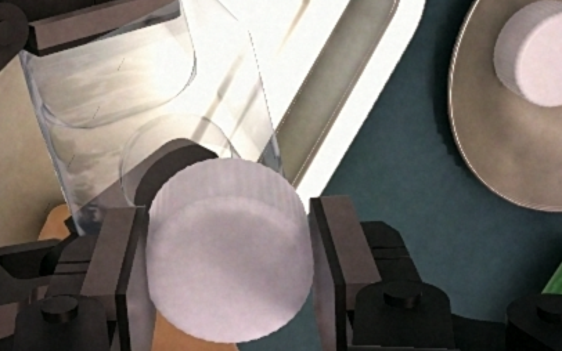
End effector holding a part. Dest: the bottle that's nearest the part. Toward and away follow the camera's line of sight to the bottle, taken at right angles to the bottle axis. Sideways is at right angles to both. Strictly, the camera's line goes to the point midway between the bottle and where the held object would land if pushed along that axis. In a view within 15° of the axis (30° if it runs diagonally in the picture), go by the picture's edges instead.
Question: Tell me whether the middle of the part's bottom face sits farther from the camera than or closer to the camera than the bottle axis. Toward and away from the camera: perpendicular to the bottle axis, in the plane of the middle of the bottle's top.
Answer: Farther
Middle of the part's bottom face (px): (227, 228)
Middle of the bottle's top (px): (175, 166)
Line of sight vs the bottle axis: 29°
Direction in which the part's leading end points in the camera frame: [0.04, -0.39, 0.92]
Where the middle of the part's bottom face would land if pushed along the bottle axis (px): (190, 165)
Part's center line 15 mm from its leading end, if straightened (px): (252, 272)
